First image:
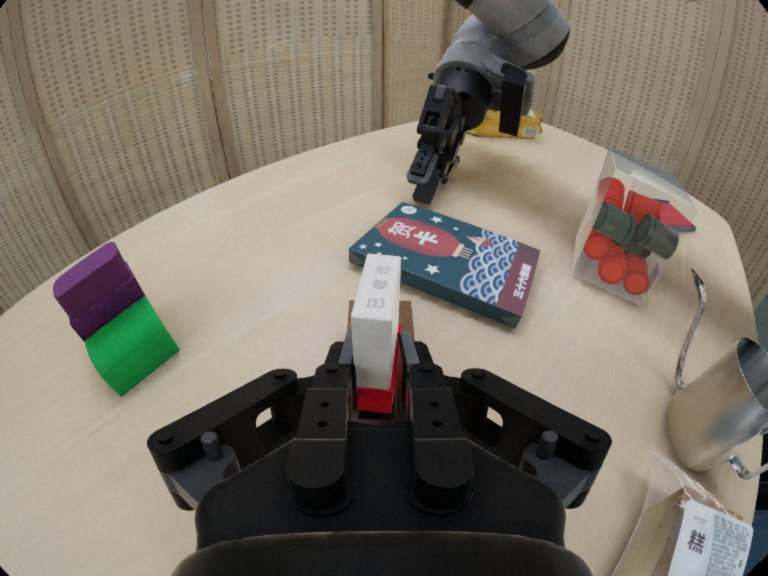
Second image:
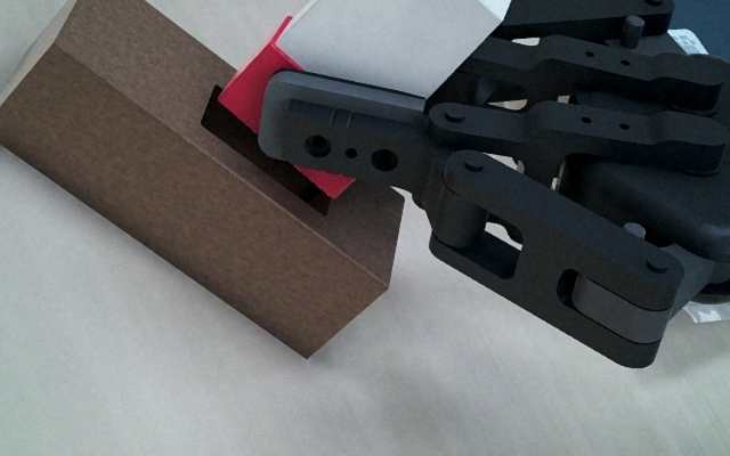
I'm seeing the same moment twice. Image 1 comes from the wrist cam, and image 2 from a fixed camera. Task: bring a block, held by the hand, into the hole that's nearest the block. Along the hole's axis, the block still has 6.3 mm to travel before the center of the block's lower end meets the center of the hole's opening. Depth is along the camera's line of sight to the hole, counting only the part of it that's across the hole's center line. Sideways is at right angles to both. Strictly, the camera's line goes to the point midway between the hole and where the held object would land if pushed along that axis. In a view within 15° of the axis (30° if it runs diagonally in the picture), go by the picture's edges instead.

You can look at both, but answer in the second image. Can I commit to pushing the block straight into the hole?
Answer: No. Twist the block 8° anticlockwise, as seen from its tail end. Then push it straight in.
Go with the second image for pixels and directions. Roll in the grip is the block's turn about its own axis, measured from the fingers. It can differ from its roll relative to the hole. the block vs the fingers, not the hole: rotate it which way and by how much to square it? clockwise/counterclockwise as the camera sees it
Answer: counterclockwise, 8°
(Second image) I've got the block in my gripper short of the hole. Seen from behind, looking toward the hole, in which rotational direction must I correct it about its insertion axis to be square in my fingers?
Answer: Counter-clockwise
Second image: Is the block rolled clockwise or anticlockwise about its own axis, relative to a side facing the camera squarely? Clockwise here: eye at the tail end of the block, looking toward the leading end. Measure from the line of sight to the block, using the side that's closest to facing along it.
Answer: Anticlockwise
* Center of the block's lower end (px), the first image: (377, 377)
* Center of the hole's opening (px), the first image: (377, 384)
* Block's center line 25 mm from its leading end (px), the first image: (378, 349)
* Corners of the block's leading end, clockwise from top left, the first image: (366, 345), (399, 349), (391, 414), (354, 409)
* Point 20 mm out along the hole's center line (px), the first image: (377, 363)
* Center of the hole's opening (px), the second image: (270, 150)
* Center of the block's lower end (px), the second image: (285, 134)
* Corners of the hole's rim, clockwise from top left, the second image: (215, 83), (336, 174), (326, 217), (199, 124)
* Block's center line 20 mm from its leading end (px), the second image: (334, 84)
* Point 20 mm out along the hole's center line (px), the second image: (319, 101)
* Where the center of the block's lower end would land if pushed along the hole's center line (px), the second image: (270, 149)
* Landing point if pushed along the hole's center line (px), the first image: (377, 383)
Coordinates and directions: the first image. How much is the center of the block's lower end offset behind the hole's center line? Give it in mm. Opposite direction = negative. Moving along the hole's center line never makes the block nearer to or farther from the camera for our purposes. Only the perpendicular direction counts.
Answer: 0
